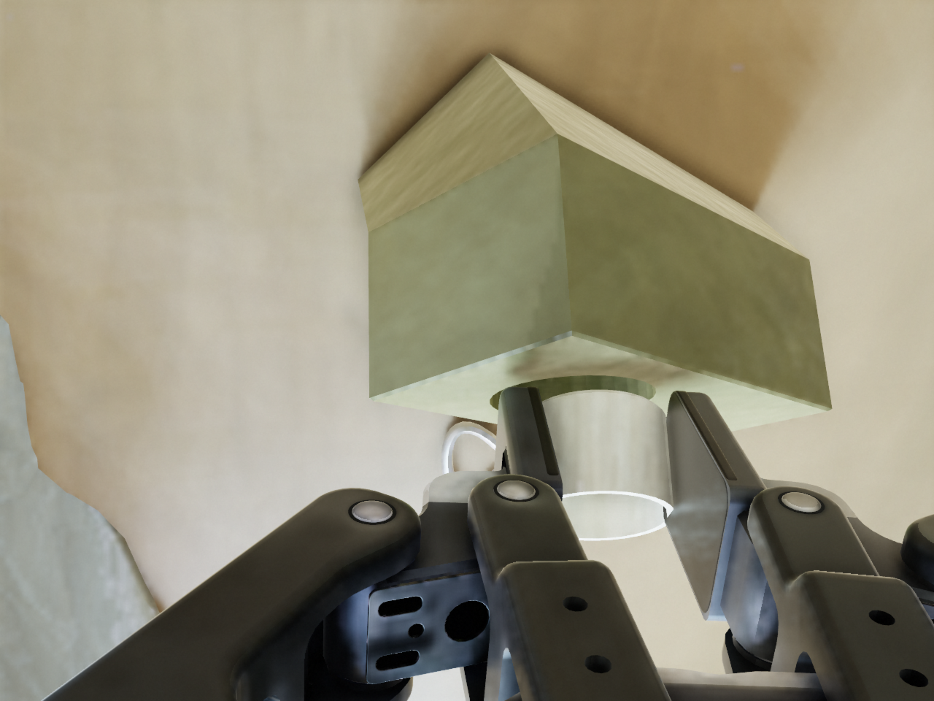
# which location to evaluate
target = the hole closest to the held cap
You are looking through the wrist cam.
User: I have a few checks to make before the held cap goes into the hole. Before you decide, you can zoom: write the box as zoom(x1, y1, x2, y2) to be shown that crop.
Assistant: zoom(350, 180, 770, 600)
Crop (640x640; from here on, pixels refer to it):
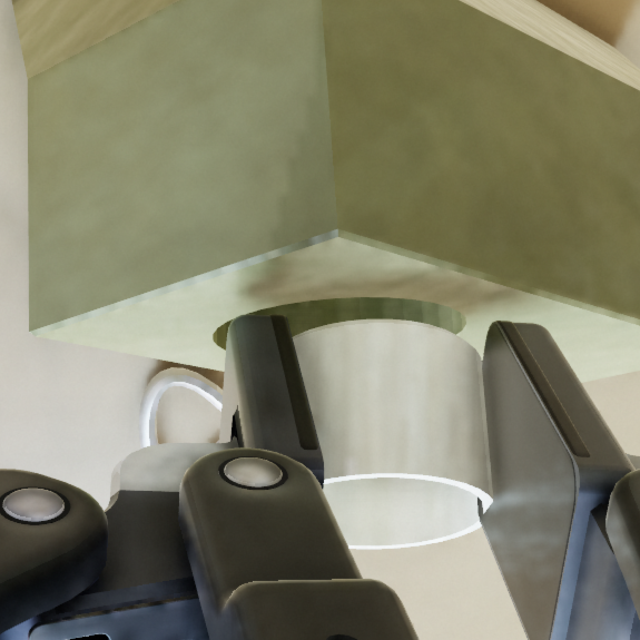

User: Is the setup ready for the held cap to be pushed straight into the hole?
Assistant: No. Swing the held cap's tail end 11 deg away from the camera, pivoting on its leading end. Move the held cap 0.4 cm left and 1.0 cm away from the camera. Then push it straight in.

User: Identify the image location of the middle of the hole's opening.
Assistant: (338, 332)

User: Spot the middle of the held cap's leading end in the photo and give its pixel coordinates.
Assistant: (370, 363)

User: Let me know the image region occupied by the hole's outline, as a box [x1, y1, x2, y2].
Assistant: [212, 297, 466, 361]

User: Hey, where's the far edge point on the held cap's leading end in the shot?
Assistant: (371, 406)

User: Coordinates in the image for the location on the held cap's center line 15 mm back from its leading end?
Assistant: (376, 483)

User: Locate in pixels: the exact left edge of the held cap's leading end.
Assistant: (260, 368)

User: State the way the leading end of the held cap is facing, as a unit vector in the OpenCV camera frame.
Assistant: [0.01, -0.88, 0.48]

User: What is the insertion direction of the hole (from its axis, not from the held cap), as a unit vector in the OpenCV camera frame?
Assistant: [-0.04, -0.95, 0.30]

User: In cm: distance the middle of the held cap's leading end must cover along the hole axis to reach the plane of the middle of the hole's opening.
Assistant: 0.7 cm

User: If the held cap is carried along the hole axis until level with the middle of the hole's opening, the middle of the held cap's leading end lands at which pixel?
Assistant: (366, 310)

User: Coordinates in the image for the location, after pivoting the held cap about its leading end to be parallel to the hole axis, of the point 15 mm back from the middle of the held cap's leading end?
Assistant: (379, 490)
